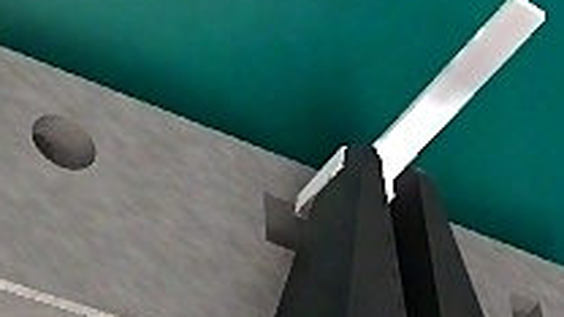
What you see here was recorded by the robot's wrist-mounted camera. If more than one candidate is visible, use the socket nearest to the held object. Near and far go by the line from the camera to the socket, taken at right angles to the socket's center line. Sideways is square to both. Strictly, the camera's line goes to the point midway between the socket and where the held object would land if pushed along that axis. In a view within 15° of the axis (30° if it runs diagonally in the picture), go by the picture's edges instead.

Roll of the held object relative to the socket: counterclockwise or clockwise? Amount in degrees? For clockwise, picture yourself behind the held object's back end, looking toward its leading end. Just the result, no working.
12.3° clockwise

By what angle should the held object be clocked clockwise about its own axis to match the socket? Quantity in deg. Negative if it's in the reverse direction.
-12.3

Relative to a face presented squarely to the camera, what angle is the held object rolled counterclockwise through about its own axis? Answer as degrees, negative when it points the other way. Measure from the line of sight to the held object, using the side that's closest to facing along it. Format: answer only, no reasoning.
+22.5

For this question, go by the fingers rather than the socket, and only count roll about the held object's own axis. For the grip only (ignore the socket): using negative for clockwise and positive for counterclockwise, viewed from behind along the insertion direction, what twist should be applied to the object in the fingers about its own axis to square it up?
13.3°

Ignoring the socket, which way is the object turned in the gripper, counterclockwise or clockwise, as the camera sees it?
It's turned clockwise in the gripper.
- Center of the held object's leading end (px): [330, 223]
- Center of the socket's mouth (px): [314, 234]
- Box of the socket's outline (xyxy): [263, 192, 365, 276]
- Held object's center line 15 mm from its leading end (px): [431, 115]
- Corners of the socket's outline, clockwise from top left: [263, 192], [359, 228], [365, 276], [266, 241]
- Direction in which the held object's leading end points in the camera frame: [-0.57, 0.64, 0.51]
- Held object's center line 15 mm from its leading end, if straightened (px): [430, 114]
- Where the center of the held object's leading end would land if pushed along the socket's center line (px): [318, 235]
